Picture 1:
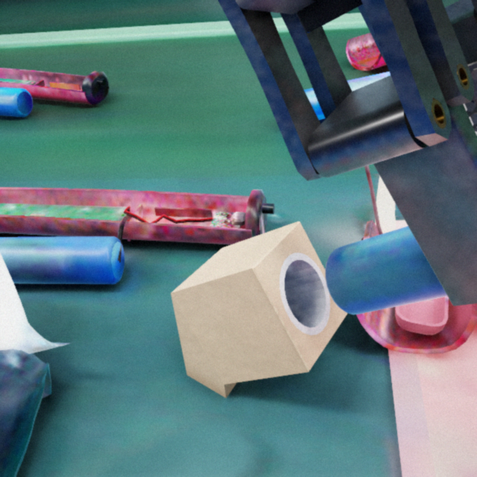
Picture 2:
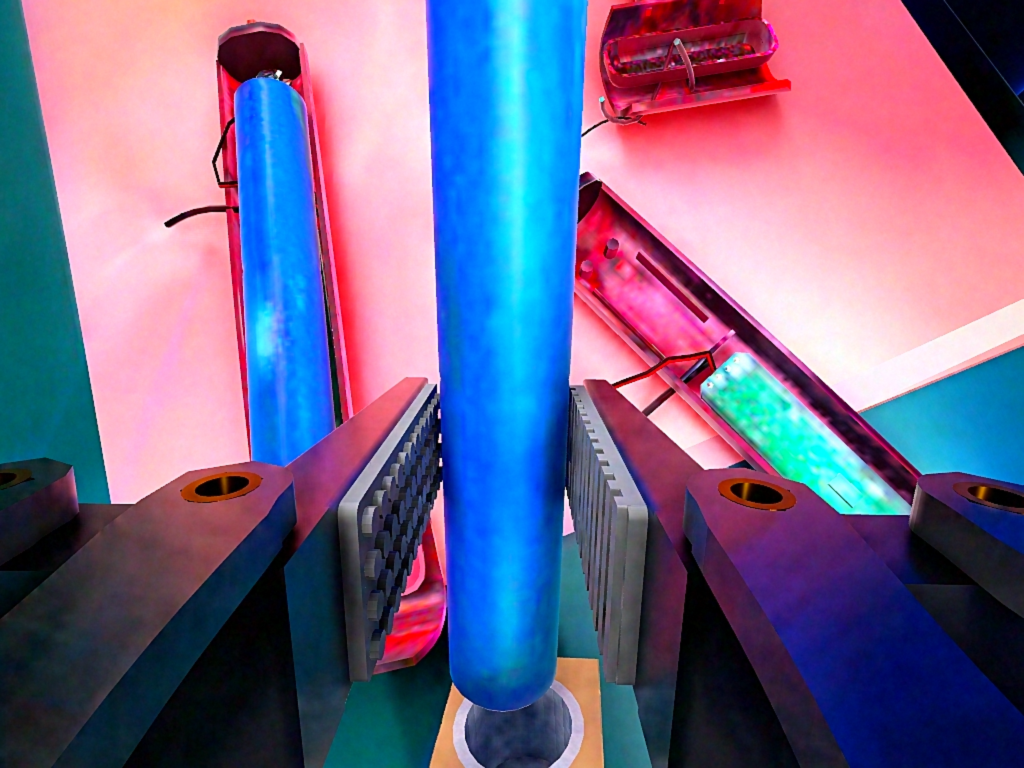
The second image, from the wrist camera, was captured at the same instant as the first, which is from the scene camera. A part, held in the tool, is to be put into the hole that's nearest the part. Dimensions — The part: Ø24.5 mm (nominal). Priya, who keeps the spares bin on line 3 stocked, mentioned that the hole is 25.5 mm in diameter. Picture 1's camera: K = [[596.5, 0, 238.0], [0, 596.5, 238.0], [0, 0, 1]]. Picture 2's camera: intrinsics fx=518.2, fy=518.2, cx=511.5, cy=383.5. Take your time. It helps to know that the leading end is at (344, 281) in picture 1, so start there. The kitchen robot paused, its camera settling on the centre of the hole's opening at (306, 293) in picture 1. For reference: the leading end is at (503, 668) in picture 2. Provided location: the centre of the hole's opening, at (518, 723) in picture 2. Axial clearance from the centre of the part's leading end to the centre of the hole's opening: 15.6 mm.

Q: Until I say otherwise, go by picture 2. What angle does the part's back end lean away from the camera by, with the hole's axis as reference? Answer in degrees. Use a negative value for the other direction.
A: -3
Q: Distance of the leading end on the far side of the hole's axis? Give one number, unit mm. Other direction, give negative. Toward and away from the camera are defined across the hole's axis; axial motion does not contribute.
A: +1
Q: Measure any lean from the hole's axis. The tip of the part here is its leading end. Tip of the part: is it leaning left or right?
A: Left.
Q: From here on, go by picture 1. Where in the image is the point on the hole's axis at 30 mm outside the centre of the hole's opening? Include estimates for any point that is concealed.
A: (376, 275)
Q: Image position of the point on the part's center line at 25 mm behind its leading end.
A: (404, 266)
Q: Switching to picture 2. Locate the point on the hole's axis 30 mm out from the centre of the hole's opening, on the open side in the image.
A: (509, 618)
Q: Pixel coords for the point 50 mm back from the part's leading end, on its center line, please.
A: (504, 476)
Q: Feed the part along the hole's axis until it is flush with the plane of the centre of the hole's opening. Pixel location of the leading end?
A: (507, 721)
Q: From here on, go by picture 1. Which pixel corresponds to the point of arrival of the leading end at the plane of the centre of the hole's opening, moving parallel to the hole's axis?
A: (309, 290)
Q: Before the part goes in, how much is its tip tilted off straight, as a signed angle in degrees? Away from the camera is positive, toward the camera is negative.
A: +5°
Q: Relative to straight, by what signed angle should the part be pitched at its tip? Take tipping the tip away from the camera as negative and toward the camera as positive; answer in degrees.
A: +5°
